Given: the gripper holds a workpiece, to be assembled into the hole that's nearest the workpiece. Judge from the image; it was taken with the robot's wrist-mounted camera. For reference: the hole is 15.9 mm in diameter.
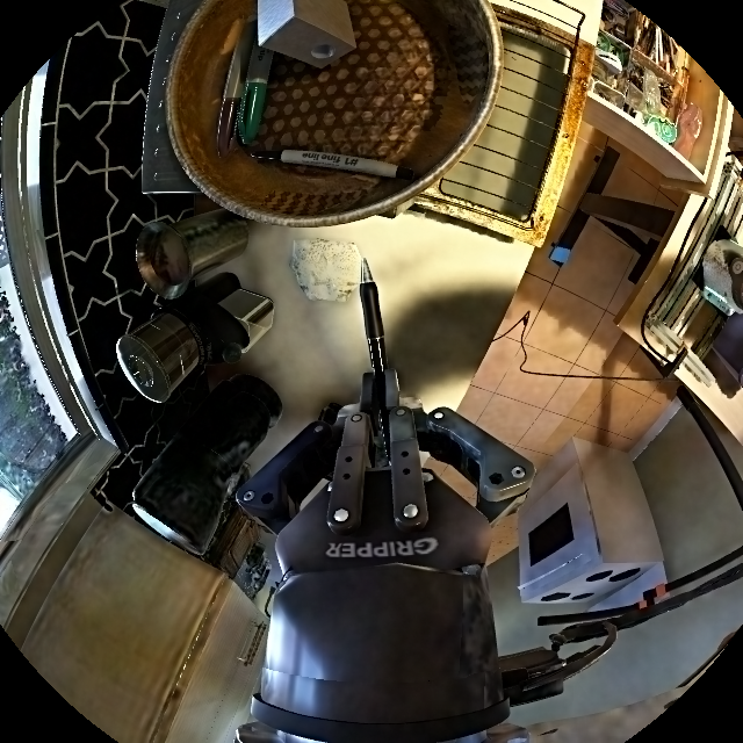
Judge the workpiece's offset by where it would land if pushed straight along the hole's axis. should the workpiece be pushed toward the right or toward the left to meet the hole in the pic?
toward the left

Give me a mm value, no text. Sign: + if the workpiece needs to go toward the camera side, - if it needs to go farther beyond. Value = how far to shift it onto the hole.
3

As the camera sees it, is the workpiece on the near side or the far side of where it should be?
the far side

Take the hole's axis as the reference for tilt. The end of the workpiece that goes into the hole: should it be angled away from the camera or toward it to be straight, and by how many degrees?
Toward the camera, 3°
